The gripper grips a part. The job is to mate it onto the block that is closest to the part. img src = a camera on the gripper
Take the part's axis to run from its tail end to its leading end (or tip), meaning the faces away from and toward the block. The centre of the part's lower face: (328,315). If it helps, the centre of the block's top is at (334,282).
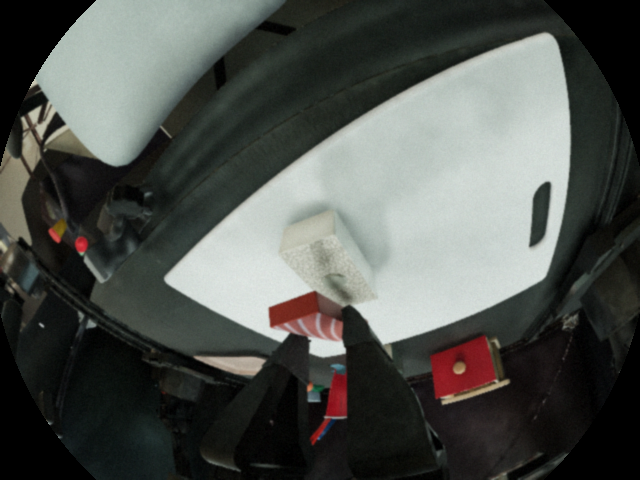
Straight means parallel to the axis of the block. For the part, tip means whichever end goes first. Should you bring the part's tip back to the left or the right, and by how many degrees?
The right, 12°
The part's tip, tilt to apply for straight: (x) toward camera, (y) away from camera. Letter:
y
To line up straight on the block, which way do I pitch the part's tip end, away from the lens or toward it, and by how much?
Away from the lens, 9°
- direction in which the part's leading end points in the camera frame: [-0.18, -0.79, 0.58]
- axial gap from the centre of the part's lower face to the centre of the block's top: 21.5 mm
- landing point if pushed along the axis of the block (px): (328,283)
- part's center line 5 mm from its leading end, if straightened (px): (328,323)
